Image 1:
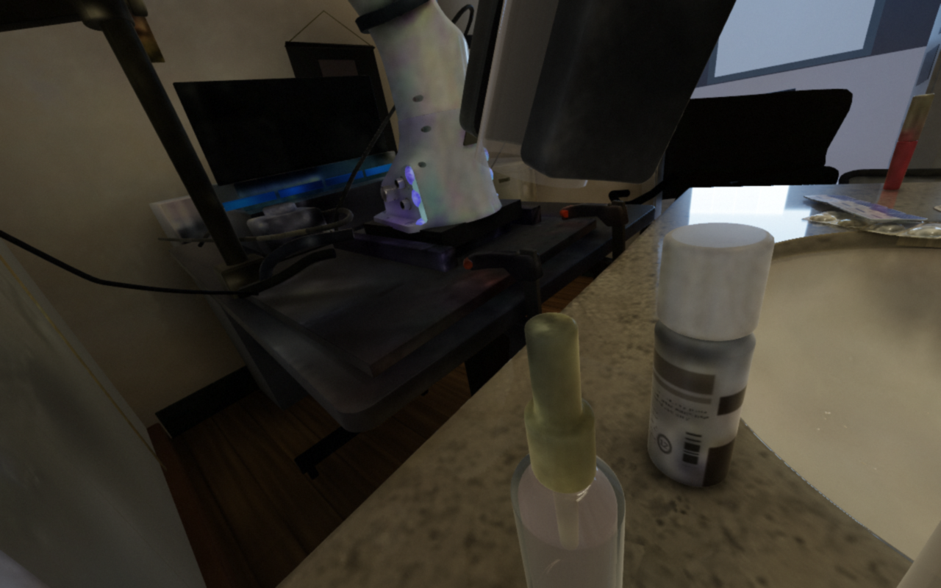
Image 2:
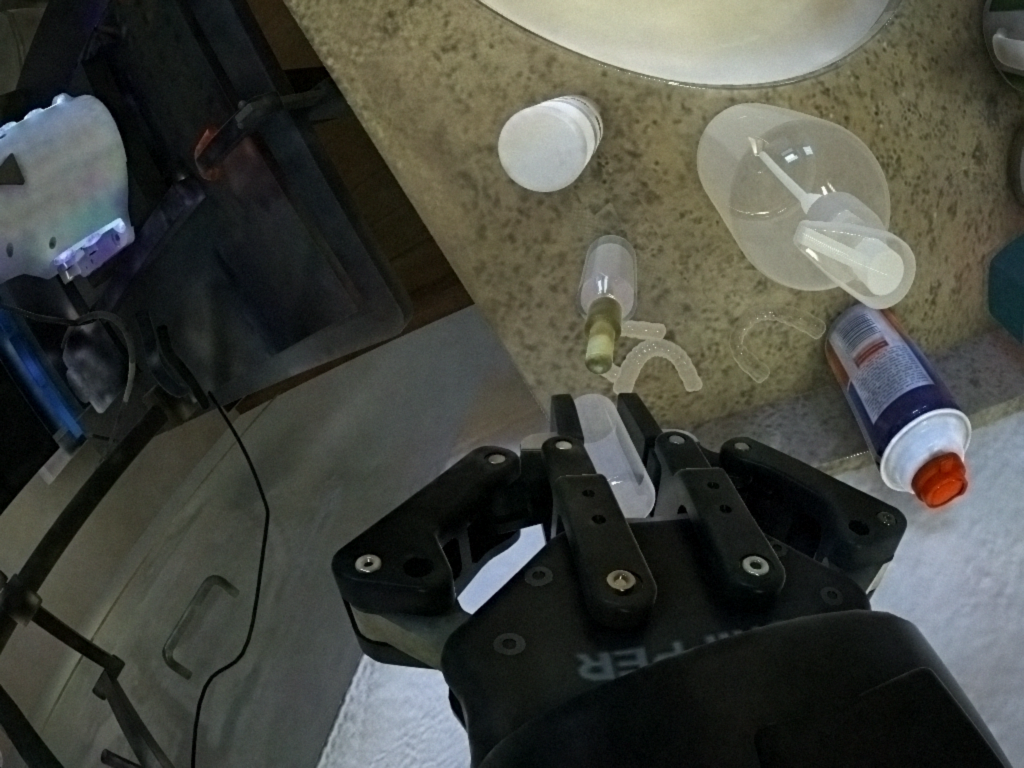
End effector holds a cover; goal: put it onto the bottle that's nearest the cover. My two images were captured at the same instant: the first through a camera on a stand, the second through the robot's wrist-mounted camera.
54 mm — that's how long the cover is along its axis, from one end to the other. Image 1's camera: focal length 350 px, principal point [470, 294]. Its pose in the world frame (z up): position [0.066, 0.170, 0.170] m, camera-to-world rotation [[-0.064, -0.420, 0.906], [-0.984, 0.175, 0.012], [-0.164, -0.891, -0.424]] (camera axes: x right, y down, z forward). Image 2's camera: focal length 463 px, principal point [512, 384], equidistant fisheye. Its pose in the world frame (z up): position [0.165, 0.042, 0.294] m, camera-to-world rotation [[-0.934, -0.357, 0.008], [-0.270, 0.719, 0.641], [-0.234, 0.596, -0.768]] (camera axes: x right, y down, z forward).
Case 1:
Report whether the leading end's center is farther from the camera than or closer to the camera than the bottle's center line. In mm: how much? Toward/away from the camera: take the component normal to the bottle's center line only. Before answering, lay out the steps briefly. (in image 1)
Image 1: leading end at [530, 168], bottle at [550, 323]
Image 2: leading end at [590, 419], bottle at [598, 364]
Let g be the gap along the axis, d the offset away from image 1's camera, and s the offset to the right in image 1
s ≈ -1.4 mm
In image 1 it looks 28.9 mm out along the axis: 0.85 g + 0.52 d + 0.01 s = 28.9
In image 2 it looks 0.2 mm across the axis (right is positive): -0.88 d + 0.47 s = 0.2
Solving: g = 34.6 mm, d = -1.0 mm
=> 1.0 mm closer
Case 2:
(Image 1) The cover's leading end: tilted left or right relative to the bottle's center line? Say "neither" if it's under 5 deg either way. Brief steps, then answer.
Leading end at [530, 168]
10 mm back along its center line: [546, 109]
If it were straight, that would be at [524, 108]
The difference has a component of 21.7 px right
At about 5.99 px/mm, that's 21.7 / 5.99 = 3.6 mm
Its back end leans asin(3.6 / 10) = 21° that way, so its leading end points left
=> left
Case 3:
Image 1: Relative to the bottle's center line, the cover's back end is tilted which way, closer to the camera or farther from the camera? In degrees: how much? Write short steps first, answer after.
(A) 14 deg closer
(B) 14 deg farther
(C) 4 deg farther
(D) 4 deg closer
If it were straight, the cover would be seen about 83° from end-on
It's seen about 79° from end-on
Its back end leans 83 - 79 = 4° closer to the camera, so its leading end points farther from the camera
=> D
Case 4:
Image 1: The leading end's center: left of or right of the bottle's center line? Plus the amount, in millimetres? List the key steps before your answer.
Leading end at [530, 168], bottle at [550, 323]
Gap along the axis ≈ 34.4 mm
Pushed straight on, it lands at [544, 326]
Its miss has a component of 6.5 px left
Scale that way ≈ 4.48 px/mm
Offset = 6.5 / 4.48 = 1.5 mm
=> 1.5 mm left
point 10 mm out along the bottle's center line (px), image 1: [547, 284]
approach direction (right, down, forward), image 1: [0.16, 0.89, 0.42]
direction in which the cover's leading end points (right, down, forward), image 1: [-0.19, 0.82, 0.54]
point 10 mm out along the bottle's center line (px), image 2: [596, 377]
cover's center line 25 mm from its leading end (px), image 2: [602, 451]
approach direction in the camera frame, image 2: [0.23, -0.60, 0.77]
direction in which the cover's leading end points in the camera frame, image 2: [-0.02, -0.37, 0.93]
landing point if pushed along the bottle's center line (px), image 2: [598, 367]
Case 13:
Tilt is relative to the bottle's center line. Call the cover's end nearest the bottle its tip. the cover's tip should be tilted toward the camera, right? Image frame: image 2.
yes
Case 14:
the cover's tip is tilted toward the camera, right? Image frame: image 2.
no
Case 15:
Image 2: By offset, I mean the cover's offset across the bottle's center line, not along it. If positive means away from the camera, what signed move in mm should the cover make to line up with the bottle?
-1.7 mm
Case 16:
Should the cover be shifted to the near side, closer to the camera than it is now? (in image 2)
Yes
